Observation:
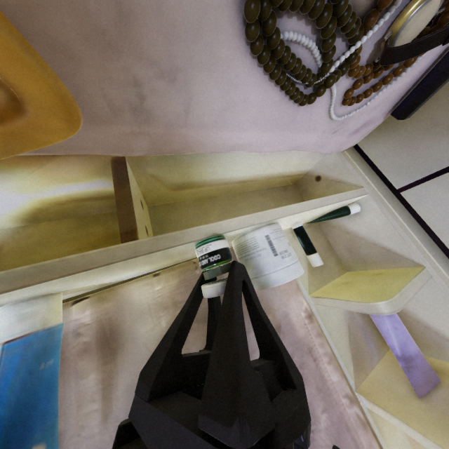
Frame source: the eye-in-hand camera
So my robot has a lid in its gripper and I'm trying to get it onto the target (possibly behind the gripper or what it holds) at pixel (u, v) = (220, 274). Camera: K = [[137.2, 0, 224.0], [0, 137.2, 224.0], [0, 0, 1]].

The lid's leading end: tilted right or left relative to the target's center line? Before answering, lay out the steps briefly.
Leading end at (220, 280)
10 mm back along its center line: (223, 293)
If it were straight, that would be at (224, 292)
The difference has a component of 1.2 px left
At about 1.24 px/mm, that's 1.2 / 1.24 = 1.0 mm
Its tail end leans asin(1.0 / 10) = 6° that way, so its leading end points right
Final answer: right
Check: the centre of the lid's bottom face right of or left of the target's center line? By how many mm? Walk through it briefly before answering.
Leading end at (220, 280), target at (220, 274)
Gap along the axis ≈ 4.3 mm
Pushed straight on, it lands at (218, 275)
Its miss has a component of 2.2 px left
Scale that way ≈ 1.19 px/mm
Offset = 2.2 / 1.19 = 1.8 mm
Final answer: left, 1.8 mm
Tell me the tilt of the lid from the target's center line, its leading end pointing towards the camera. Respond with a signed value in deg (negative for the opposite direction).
-1
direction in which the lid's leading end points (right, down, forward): [-0.25, -0.92, 0.31]
